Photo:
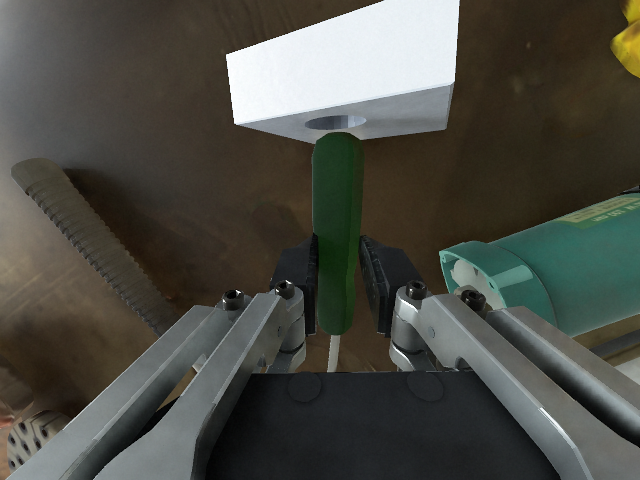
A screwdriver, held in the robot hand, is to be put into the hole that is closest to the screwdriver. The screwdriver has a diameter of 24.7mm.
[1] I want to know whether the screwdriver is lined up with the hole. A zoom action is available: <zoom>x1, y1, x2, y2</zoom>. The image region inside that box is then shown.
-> <zoom>210, 40, 500, 330</zoom>
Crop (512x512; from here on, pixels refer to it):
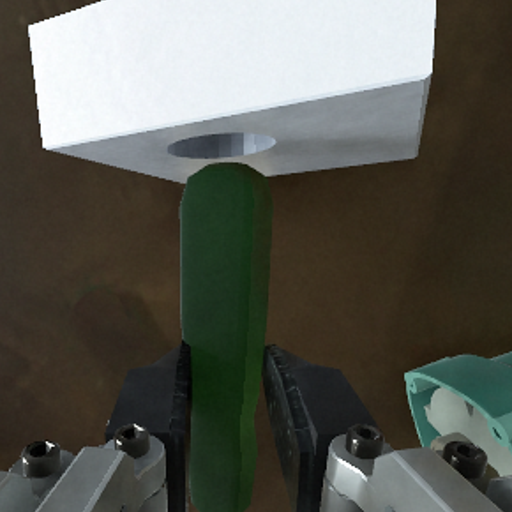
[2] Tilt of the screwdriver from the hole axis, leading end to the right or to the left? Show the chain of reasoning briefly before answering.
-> Leading end at (228, 167)
50 mm back along its center line: (220, 354)
If it were straight, that would be at (234, 353)
The difference has a component of 13.9 px to the left
At about 3.53 px/mm, that's 13.9 / 3.53 = 3.9 mm
Its tail end leans asin(3.9 / 50) = 4° that way, so its leading end points to the right
=> right
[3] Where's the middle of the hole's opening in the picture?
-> (220, 147)
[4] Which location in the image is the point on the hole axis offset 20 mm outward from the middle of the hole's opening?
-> (223, 227)
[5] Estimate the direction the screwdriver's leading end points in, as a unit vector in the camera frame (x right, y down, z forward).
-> [0.03, -0.98, -0.18]
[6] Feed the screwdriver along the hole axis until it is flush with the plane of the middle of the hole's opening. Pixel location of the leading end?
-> (227, 147)
